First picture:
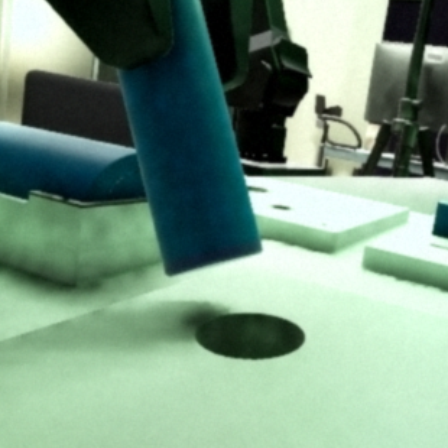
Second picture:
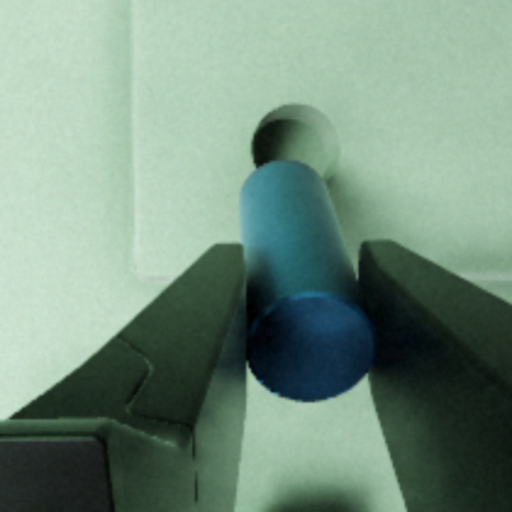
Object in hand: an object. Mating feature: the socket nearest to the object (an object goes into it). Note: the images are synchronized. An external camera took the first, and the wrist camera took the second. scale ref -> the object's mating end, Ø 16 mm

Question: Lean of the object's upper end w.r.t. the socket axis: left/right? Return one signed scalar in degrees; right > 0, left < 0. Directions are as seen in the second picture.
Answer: -3
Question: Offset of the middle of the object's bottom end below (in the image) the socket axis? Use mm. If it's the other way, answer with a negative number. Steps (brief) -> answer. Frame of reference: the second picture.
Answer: Lower end at (283, 201), socket at (296, 148)
Gap along the axis ≈ 8.1 mm
Pushed straight in, it lands at (277, 205)
Its miss has a component of 57.9 px down in the image
Scale that way ≈ 5.28 px/mm
Offset = 57.9 / 5.28 = 11.0 mm
Answer: 11.0
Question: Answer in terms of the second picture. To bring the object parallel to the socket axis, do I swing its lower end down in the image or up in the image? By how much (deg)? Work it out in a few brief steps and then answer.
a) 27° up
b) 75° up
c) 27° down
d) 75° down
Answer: Lower end at (283, 201)
30 mm back along its center line: (297, 277)
If it were straight, that would be at (312, 180)
The difference has a component of 95.6 px down in the image
At about 7.02 px/mm, that's 95.6 / 7.02 = 13.6 mm
Its upper end leans asin(13.6 / 30) = 27° that way, so its lower end points up in the image
Answer: c
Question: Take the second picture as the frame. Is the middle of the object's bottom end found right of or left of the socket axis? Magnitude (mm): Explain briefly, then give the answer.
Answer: Lower end at (283, 201), socket at (296, 148)
Gap along the axis ≈ 8.1 mm
Pushed straight in, it lands at (277, 205)
Its miss has a component of 19.1 px left
Scale that way ≈ 5.27 px/mm
Offset = 19.1 / 5.27 = 3.6 mm
Answer: left, 3.6 mm
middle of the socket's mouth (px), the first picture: (252, 333)
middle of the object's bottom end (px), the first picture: (216, 264)
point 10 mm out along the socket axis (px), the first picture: (260, 274)
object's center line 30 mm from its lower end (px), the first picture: (177, 100)
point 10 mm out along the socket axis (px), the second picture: (305, 138)
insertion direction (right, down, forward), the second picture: [-0.03, 0.02, 1.00]
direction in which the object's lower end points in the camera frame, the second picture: [0.02, -0.44, 0.90]
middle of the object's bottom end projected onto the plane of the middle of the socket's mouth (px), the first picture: (211, 309)
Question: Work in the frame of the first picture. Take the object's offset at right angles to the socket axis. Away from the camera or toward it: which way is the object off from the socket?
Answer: away
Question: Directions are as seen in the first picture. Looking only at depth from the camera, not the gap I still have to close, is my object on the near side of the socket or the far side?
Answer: It's on the far side.
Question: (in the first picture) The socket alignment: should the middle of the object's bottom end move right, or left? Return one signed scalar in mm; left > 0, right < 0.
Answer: -7.0
